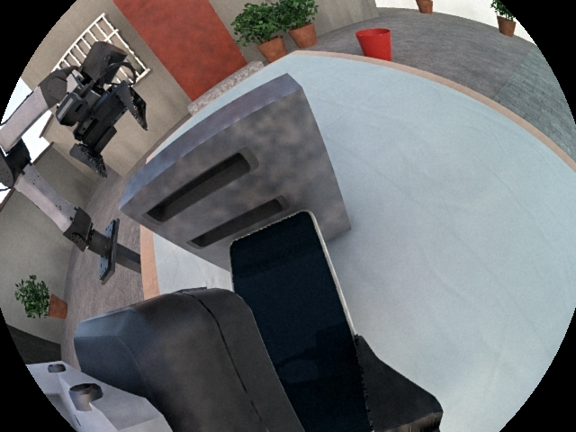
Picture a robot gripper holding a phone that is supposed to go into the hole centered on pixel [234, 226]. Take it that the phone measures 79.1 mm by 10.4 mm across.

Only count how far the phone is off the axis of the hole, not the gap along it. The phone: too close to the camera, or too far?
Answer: Too far
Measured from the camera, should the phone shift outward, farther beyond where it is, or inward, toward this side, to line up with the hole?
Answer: Inward
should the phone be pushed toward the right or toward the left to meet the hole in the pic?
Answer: toward the left
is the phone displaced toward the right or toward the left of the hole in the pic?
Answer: toward the right
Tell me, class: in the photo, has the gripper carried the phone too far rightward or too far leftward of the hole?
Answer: It has carried it too far rightward.
